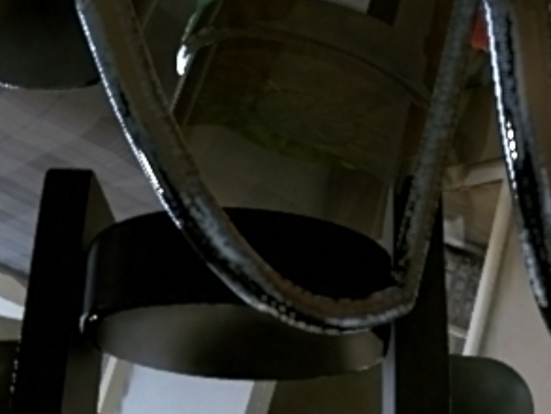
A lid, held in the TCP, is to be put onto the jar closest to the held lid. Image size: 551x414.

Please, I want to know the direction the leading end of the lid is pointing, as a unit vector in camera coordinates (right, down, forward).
[0.03, -0.90, 0.43]
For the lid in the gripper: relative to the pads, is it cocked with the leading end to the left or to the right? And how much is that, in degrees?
0°
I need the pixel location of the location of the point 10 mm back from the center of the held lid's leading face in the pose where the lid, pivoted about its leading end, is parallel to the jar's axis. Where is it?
x=220, y=330
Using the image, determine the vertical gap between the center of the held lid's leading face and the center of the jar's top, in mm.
26.1 mm
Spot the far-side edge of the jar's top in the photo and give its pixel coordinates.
x=288, y=157
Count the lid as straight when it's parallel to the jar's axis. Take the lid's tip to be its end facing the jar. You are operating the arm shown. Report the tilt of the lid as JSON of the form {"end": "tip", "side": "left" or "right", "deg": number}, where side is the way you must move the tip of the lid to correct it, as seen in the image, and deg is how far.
{"end": "tip", "side": "right", "deg": 13}
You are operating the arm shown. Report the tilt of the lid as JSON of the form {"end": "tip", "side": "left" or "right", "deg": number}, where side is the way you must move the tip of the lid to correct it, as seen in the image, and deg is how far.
{"end": "tip", "side": "right", "deg": 13}
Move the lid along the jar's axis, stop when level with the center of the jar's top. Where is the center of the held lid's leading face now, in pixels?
x=289, y=111
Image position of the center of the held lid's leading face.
x=240, y=266
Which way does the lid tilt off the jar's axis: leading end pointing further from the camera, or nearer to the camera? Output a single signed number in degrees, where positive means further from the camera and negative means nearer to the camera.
6
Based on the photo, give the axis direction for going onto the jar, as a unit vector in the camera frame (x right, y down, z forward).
[0.28, -0.89, 0.35]
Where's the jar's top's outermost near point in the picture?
x=320, y=61
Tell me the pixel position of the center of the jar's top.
x=302, y=115
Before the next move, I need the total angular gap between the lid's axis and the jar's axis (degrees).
15°
